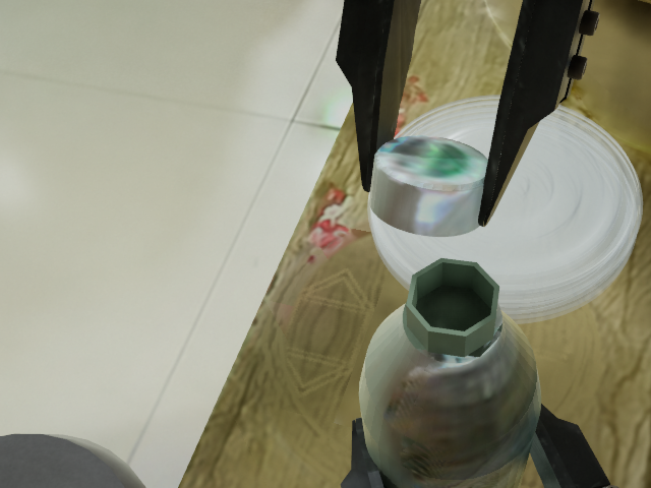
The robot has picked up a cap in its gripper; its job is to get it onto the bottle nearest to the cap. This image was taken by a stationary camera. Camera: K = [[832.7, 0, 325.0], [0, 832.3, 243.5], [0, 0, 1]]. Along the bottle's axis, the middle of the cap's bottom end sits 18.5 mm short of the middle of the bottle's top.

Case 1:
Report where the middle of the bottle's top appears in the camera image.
[452, 295]

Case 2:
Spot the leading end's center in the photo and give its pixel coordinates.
[426, 208]

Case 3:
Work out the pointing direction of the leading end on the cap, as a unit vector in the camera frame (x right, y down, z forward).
[-0.08, 0.85, 0.51]

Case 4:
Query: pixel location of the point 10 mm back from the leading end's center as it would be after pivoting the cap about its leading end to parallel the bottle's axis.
[426, 183]

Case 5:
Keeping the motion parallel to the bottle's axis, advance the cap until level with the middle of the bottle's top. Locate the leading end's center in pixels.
[426, 251]

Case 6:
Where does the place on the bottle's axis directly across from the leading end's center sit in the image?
[454, 254]

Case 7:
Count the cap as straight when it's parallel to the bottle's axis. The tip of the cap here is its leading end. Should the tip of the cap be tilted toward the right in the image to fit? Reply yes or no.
yes

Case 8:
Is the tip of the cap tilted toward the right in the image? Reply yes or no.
no

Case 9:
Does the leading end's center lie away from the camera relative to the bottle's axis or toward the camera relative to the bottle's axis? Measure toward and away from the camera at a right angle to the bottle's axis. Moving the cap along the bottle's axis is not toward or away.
away

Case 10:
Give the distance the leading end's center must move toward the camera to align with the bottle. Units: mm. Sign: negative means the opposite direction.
14.5

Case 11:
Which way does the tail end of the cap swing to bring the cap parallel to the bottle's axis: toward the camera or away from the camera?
toward

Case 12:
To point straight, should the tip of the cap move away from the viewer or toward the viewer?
away
